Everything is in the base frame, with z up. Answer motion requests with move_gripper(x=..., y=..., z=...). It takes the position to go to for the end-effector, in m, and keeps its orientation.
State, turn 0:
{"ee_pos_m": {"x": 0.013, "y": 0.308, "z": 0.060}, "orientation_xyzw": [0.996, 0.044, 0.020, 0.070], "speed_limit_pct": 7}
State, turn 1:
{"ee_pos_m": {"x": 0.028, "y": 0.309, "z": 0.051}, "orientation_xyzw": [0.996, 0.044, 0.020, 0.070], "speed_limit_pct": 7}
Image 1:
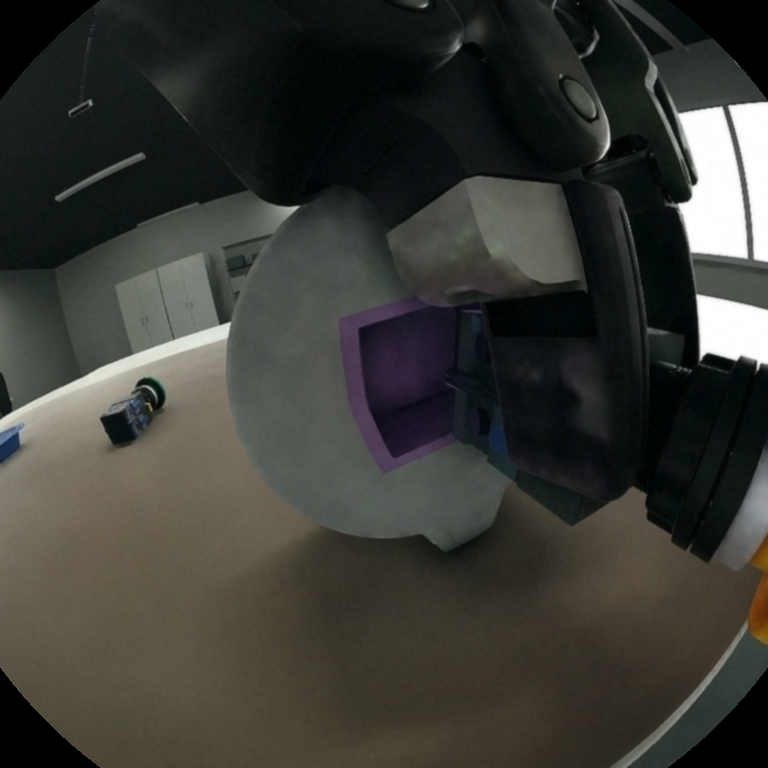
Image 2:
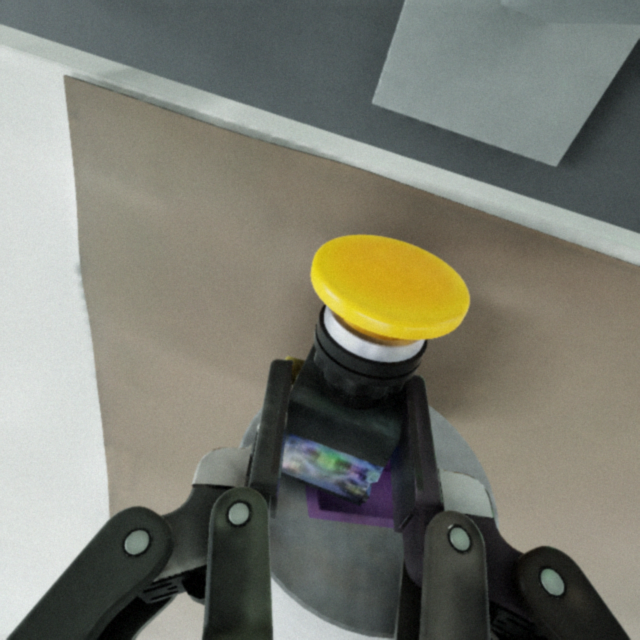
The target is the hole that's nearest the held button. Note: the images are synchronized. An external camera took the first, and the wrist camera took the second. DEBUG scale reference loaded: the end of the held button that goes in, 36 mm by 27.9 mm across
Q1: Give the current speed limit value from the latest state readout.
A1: 7%
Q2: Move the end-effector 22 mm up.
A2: move_gripper(x=0.028, y=0.309, z=0.073)
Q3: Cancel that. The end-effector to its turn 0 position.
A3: move_gripper(x=0.013, y=0.308, z=0.060)
